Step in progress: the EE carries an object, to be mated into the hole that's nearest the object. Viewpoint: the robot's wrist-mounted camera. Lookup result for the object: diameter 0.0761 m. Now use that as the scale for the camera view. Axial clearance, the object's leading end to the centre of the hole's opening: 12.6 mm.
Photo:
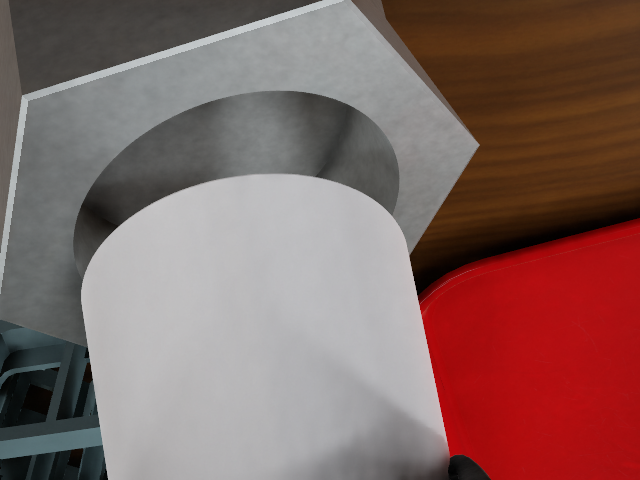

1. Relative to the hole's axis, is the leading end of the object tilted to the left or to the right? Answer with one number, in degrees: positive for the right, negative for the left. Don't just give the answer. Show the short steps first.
Leading end at [250, 289]
30 mm back along its center line: [270, 401]
If it were straight, that would be at [290, 396]
The difference has a component of 20.1 px to the left
At about 4.79 px/mm, that's 20.1 / 4.79 = 4.2 mm
Its rear end leans asin(4.2 / 30) = 8° that way, so its leading end points to the right
Final answer: 8
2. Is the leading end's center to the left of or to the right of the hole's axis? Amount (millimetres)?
left, 4.2 mm
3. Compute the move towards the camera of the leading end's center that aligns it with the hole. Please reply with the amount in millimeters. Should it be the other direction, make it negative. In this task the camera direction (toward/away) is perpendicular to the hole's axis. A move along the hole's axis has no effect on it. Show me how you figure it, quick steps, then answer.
Leading end at [250, 289], hole at [246, 228]
Gap along the axis ≈ 12.6 mm
Pushed straight in, it lands at [236, 250]
Its miss has a component of 16.8 px further from the camera
Scale that way ≈ 2.67 px/mm
Offset = 16.8 / 2.67 = 6.3 mm
Final answer: 6.3
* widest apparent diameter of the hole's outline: 337 px
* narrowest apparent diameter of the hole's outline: 224 px
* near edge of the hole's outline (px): [201, 104]
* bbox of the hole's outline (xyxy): [74, 91, 399, 332]
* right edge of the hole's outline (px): [399, 172]
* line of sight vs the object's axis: 53 degrees
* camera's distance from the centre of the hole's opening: 17.7 cm
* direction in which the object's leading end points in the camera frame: [-0.20, -0.75, 0.64]
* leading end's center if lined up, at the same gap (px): [261, 267]
